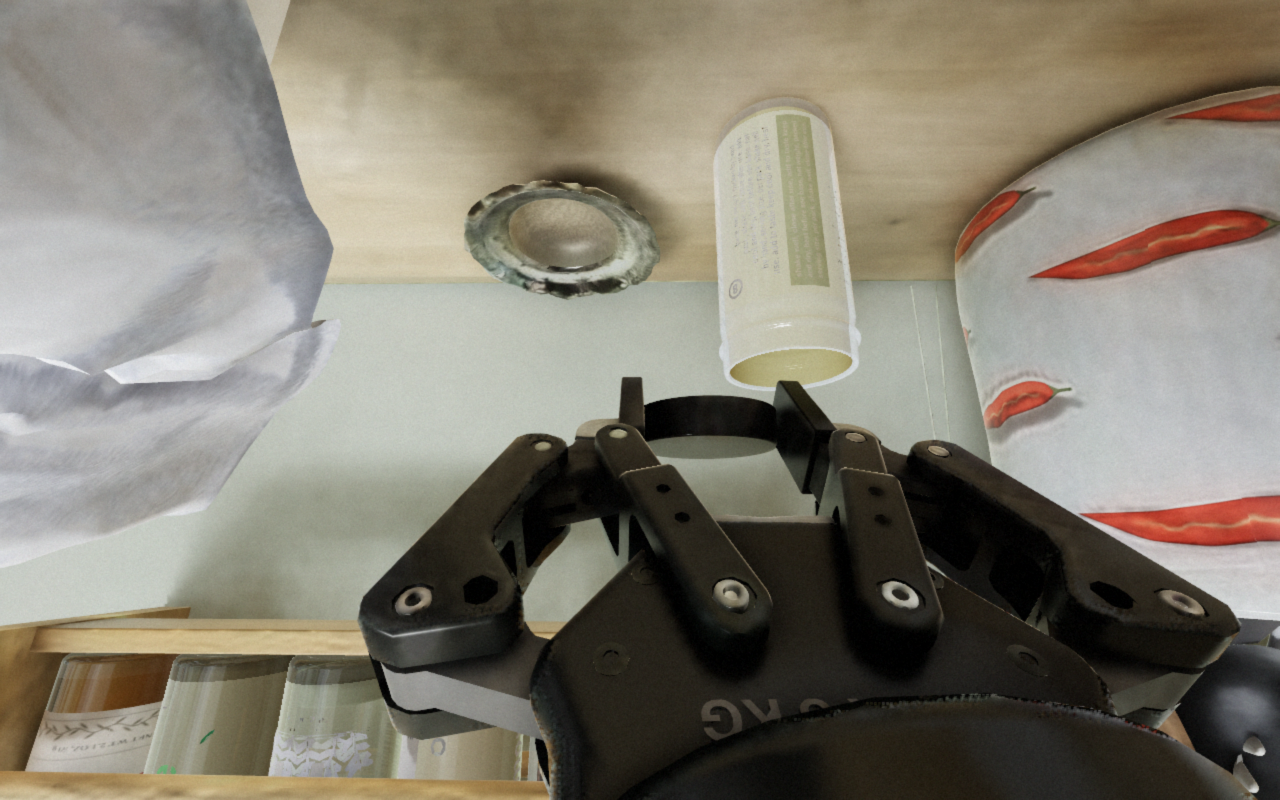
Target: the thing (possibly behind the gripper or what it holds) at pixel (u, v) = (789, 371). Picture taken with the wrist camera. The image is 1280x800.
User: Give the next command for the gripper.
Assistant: Shift the held part 30.5 mm right and 3.2 mm closer to the camera. Then push it straight on.
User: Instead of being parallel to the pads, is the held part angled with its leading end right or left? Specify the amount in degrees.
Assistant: 0°
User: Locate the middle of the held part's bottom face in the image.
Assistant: (704, 414)
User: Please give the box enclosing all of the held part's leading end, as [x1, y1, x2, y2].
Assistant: [634, 394, 776, 428]
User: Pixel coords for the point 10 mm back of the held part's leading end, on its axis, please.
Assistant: (704, 441)
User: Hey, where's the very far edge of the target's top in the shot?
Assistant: (785, 391)
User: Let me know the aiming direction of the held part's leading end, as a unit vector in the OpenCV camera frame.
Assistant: [0.01, -0.96, 0.27]
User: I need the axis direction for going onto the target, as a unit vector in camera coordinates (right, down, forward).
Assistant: [0.01, -0.96, 0.29]
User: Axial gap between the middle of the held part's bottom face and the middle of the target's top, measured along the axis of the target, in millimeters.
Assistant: 13.0 mm
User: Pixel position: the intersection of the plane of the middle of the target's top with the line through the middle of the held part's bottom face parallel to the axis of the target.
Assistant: (703, 380)
